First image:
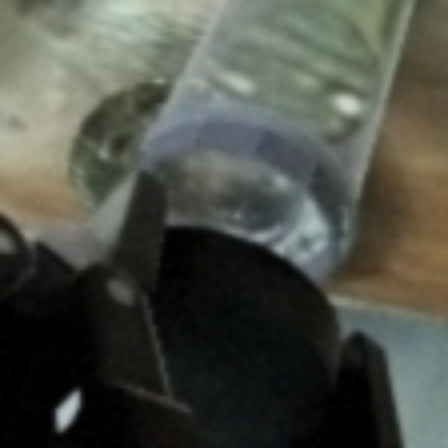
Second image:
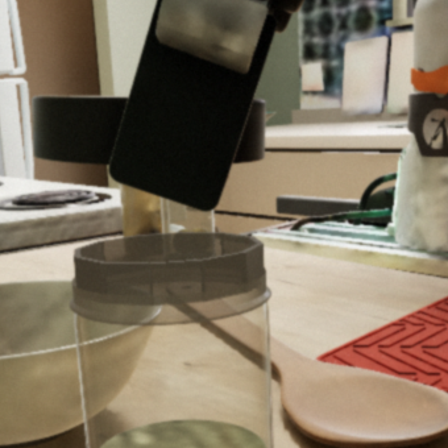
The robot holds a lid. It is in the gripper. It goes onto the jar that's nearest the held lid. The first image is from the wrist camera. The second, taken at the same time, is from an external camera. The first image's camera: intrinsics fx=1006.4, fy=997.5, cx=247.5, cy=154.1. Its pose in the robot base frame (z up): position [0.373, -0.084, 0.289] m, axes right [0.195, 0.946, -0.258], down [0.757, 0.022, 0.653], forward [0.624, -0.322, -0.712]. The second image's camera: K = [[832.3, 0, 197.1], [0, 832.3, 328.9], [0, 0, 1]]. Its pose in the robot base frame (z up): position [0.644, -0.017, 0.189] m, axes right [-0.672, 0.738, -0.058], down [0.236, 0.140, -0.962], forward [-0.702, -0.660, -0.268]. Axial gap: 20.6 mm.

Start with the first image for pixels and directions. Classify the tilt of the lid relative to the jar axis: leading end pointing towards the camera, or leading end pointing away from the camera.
Away
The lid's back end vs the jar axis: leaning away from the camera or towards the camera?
Towards
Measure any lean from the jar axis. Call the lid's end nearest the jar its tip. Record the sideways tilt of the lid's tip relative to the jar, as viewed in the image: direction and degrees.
Left, 1.8°
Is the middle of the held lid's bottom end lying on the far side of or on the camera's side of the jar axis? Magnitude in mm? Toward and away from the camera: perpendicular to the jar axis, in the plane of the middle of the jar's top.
Far side, 3.6 mm
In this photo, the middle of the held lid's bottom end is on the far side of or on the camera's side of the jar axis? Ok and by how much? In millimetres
Far side, 3.6 mm
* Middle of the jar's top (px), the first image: [228, 229]
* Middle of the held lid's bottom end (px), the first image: [208, 323]
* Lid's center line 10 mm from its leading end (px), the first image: [194, 364]
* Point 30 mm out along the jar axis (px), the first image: [183, 347]
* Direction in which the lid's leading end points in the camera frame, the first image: [0.21, -0.62, 0.75]
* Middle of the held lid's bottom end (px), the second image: [150, 156]
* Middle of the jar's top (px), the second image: [167, 245]
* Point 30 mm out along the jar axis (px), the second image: [158, 111]
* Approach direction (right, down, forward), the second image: [0.06, 0.96, 0.27]
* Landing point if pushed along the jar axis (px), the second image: [156, 248]
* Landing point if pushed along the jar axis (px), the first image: [237, 245]
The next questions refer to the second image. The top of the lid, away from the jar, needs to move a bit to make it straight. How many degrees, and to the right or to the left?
4.0° to the left
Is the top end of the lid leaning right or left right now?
Right
